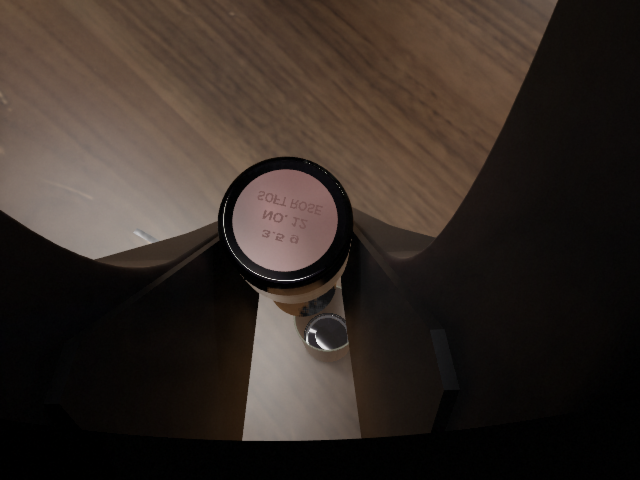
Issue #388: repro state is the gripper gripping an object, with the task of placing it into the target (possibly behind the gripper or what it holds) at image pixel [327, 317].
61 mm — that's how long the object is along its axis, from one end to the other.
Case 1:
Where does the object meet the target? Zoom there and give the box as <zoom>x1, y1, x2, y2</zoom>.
<zoom>210, 180, 440, 410</zoom>
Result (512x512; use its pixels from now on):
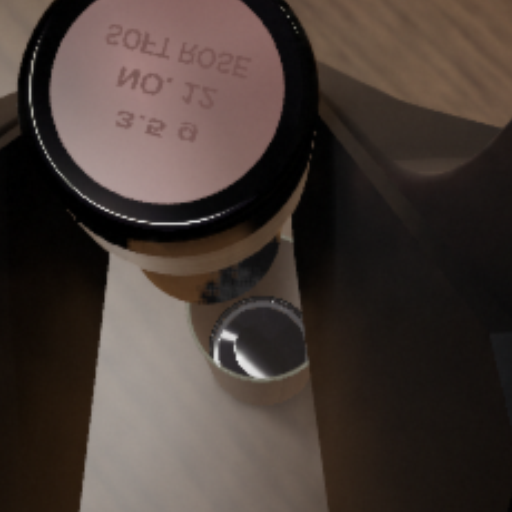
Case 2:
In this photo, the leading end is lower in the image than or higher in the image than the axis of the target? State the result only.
Higher
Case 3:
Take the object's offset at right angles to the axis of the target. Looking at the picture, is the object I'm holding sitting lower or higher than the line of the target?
higher
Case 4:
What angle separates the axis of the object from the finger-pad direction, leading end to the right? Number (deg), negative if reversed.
0.0
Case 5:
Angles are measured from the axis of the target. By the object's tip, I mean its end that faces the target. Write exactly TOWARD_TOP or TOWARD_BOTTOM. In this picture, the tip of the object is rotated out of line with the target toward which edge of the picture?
TOWARD_TOP
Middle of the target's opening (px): (261, 305)
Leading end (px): (205, 229)
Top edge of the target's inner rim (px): (261, 235)
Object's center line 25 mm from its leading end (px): (194, 188)
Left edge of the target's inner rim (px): (189, 305)
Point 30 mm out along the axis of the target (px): (260, 267)
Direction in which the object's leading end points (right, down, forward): [0.01, 0.21, 0.98]
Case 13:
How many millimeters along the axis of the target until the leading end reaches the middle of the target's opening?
Unclear when looking along the axis: probably 18 to 36 mm. A look from the side would help.
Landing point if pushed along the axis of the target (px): (215, 272)
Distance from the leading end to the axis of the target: 7.1 mm
